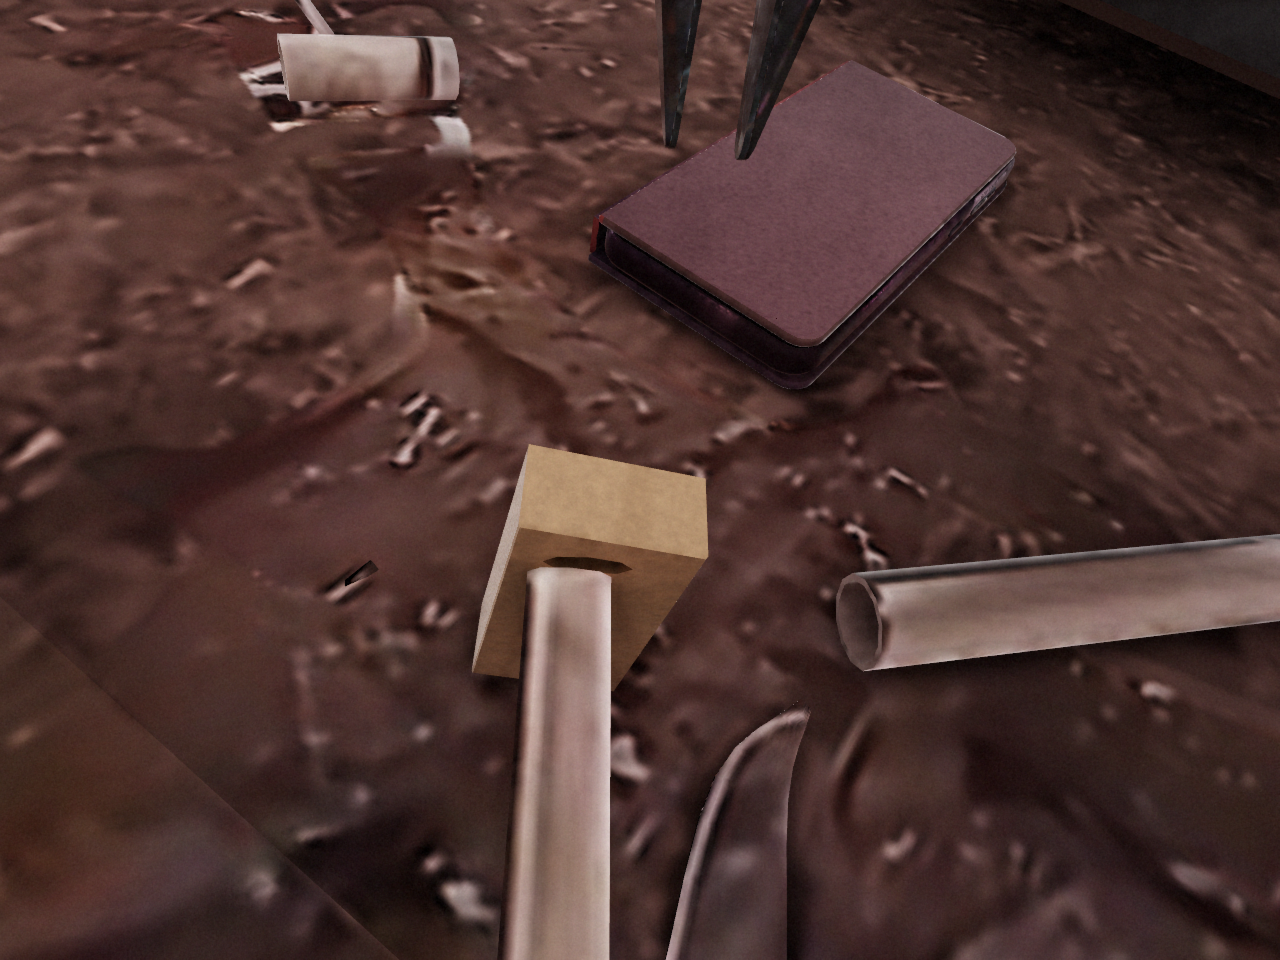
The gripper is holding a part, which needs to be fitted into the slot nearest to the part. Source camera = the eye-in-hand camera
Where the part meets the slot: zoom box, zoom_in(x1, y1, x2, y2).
zoom_in(380, 520, 670, 810)
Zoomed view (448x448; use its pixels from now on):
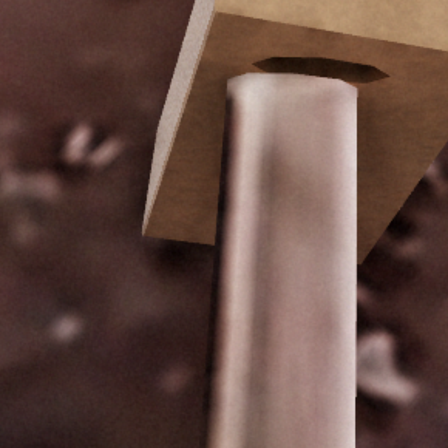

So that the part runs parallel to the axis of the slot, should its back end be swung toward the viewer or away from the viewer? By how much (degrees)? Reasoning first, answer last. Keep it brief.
If it were straight, the part would be seen about 60° from end-on
It's seen about 59° from end-on
Its back end leans 60 - 59 = 1° toward the viewer, so its leading end points away from the viewer
=> 1 deg away

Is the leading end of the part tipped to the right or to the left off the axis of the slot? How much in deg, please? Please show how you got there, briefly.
Leading end at [292, 83]
30 mm back along its center line: [281, 361]
If it were straight, that would be at [270, 362]
The difference has a component of 11.2 px to the right
At about 10.72 px/mm, that's 11.2 / 10.72 = 1.0 mm
Its back end leans asin(1.0 / 30) = 2° that way, so its leading end points to the left
=> 2 deg left

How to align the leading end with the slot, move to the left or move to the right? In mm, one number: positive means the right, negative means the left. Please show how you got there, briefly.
Leading end at [292, 83], slot at [321, 70]
Gap along the axis ≈ 0.6 mm
Pushed straight in, it lands at [293, 78]
Its miss has a component of 27.3 px to the left
Scale that way ≈ 9.31 px/mm
Offset = 27.3 / 9.31 = 2.9 mm
=> +2.9

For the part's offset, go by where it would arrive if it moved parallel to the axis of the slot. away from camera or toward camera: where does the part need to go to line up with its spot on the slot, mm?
toward camera, 2.2 mm

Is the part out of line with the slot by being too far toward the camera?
No
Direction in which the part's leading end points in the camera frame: [-0.02, -0.79, 0.61]
